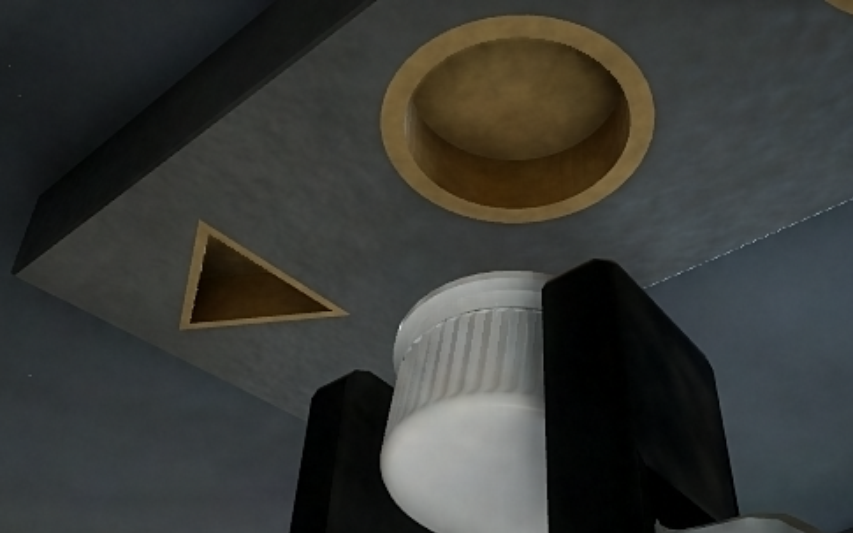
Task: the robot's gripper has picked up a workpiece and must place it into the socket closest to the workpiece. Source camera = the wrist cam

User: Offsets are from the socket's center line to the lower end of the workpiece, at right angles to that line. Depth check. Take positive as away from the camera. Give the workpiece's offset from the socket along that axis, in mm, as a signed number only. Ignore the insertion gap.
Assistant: -1.6
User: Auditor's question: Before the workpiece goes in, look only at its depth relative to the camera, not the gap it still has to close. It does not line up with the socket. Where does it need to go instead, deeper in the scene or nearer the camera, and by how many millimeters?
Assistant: Deeper in the scene, 1.6 mm
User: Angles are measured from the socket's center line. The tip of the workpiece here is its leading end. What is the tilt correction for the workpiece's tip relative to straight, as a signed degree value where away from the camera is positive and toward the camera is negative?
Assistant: -10°
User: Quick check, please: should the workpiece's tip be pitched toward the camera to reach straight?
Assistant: Yes
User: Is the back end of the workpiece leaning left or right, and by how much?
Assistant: Left, 5°
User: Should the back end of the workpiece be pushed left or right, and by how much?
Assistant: Right, 5°
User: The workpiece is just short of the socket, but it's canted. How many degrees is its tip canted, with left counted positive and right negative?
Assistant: -5°
